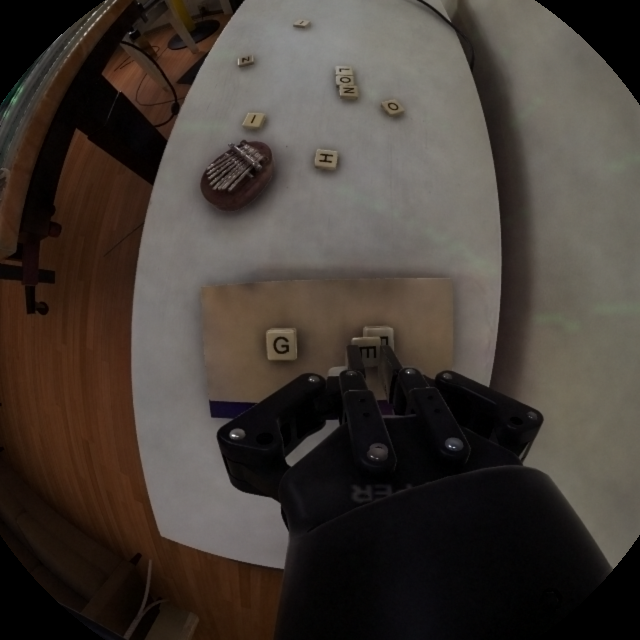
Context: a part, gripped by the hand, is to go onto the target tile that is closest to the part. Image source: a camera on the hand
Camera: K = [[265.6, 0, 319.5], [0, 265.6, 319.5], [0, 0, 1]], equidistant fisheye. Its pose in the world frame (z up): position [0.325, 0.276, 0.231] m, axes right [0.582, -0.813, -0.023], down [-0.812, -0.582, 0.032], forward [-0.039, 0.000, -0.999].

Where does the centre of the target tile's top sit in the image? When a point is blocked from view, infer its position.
(380, 342)
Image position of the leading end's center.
(366, 351)
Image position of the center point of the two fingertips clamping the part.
(366, 359)
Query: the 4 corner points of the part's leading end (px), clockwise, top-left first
(351, 337), (379, 336), (380, 364), (352, 366)
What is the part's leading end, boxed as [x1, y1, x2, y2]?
[351, 336, 380, 366]
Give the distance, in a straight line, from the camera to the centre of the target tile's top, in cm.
18.2 cm
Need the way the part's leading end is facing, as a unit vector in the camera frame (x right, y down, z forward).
[0.03, -0.04, 1.00]
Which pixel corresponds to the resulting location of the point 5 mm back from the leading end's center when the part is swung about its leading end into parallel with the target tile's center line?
(367, 352)
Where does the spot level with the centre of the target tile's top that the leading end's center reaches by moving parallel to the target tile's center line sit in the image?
(365, 350)
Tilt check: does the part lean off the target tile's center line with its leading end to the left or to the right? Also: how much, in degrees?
Unclear from this view: probably between 8 degrees left and 25 degrees right. A closer look or another angle would help.
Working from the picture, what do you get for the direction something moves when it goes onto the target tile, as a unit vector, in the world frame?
[0.00, 0.00, -1.00]
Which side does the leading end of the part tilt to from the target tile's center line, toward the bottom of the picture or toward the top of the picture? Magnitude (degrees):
Hard to tell from this view: somewhere between 7 degrees up and 25 degrees down. A closer look or another angle would help.
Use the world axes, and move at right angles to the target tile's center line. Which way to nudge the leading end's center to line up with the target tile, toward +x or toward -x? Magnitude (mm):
+x, 10.5 mm
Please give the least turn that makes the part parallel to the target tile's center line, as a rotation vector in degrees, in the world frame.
[0, 1, 0]
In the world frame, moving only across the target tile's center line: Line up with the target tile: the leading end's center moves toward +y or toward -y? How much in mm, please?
-y, 4.9 mm
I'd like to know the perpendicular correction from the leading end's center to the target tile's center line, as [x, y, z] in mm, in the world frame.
[10.5, -4.9, 0.0]
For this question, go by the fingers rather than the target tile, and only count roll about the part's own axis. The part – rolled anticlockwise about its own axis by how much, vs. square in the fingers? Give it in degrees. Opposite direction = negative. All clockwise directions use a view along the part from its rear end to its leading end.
3
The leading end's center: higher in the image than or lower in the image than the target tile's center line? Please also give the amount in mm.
lower, 5.7 mm
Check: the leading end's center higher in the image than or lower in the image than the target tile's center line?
lower
